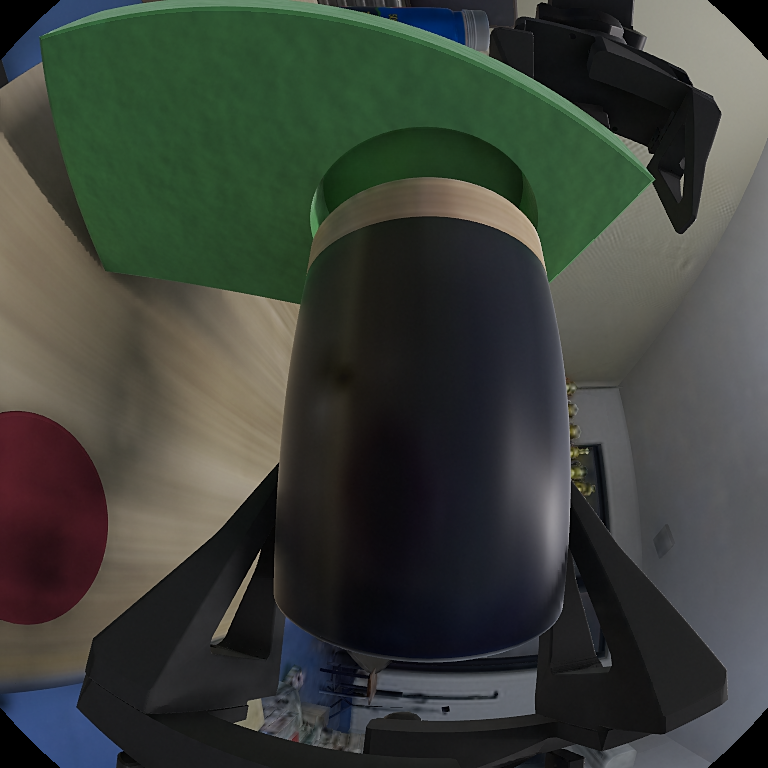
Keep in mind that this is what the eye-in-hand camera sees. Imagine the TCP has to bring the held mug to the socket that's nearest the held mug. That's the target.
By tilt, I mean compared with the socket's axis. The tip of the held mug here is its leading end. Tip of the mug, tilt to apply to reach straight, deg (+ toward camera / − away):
-9.7°
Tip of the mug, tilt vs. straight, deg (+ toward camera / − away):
9.7°
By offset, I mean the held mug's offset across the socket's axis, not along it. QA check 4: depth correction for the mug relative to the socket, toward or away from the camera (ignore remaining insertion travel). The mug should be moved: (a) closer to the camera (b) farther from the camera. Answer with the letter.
a
